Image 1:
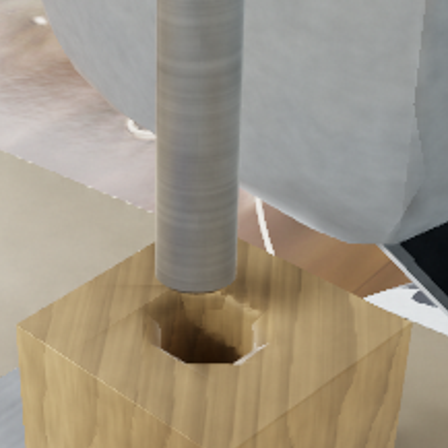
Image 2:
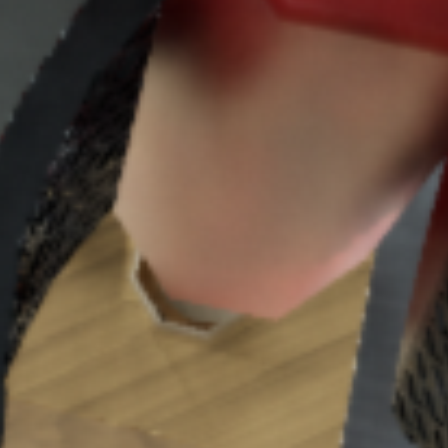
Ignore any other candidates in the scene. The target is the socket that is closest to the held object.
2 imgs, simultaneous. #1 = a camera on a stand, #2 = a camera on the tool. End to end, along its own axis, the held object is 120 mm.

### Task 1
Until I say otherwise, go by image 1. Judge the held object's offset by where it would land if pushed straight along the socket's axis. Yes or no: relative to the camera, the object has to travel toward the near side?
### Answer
Yes

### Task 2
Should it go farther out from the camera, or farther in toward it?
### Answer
Farther in toward the camera, 1.4 mm.

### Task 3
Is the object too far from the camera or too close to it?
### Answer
Too far from the camera, by 1.4 mm.

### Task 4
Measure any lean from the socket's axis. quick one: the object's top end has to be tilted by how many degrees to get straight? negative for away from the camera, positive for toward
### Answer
+10°

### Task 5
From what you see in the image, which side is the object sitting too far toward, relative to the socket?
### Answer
The left
